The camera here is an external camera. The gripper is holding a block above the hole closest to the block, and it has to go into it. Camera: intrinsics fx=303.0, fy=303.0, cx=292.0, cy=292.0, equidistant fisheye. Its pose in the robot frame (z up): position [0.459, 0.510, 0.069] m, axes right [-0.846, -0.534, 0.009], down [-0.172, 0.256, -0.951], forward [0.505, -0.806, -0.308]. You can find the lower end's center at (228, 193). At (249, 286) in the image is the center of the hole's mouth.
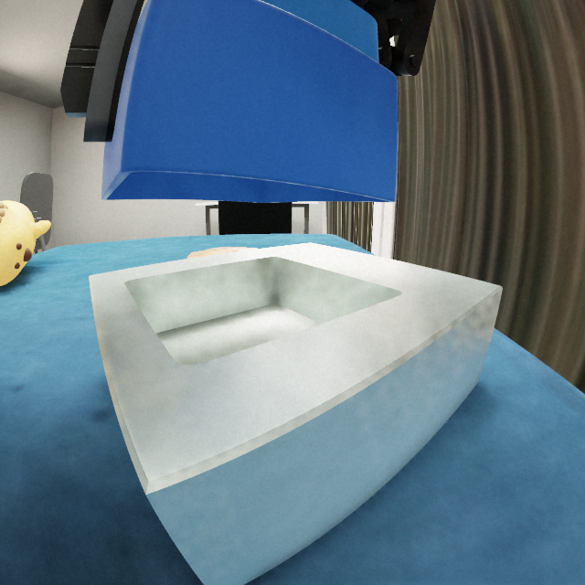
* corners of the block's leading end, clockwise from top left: (122, 169), (400, 202), (263, 203), (100, 200)
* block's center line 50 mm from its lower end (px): (242, 37)
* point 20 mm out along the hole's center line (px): (248, 219)
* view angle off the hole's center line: 73 deg
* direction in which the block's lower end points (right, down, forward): [-0.05, 0.97, 0.23]
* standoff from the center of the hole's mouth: 27.6 mm
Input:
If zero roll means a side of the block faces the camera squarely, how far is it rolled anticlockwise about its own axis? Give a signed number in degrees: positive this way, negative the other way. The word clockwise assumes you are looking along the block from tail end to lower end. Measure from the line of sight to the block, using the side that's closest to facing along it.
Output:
+26
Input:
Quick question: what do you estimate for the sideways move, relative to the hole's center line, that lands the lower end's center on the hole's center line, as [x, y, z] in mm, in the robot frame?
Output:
[-1.6, -6.2, 0.0]
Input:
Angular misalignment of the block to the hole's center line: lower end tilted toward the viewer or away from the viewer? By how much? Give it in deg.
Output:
toward, 4 deg
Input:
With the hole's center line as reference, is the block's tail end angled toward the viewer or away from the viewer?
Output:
away
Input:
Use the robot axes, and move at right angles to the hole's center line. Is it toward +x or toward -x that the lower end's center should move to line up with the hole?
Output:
-x
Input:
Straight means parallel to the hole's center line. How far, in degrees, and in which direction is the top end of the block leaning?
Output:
3° to the right
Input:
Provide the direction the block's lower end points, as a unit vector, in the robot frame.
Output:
[-0.01, 0.09, -1.00]
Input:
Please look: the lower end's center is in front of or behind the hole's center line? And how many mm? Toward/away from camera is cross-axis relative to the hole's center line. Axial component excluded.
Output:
in front, 3.5 mm
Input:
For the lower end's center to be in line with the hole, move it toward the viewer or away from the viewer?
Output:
away
